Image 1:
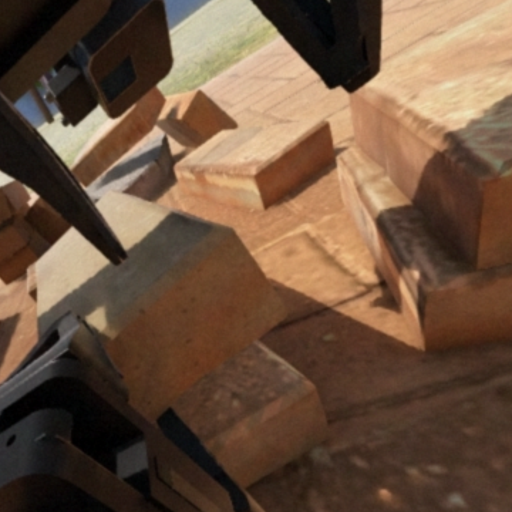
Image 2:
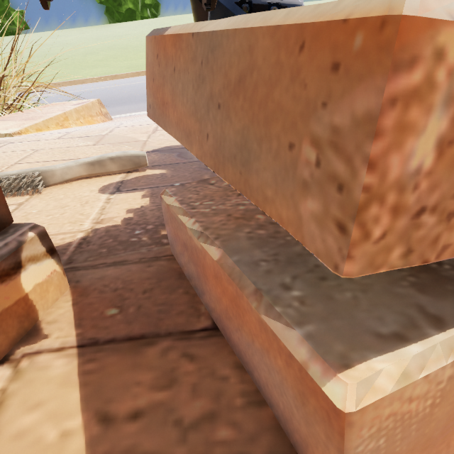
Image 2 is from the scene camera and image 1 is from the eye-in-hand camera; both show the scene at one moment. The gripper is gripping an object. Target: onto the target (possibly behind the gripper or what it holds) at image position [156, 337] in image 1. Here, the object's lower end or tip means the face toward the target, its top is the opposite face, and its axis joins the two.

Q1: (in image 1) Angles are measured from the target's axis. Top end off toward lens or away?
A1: away
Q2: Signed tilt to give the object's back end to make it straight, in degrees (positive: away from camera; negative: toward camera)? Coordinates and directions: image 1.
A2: -3.5°
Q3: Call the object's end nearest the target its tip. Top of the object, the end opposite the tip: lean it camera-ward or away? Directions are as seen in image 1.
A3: Camera-ward
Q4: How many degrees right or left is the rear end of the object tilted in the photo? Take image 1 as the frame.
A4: 9.4° left.
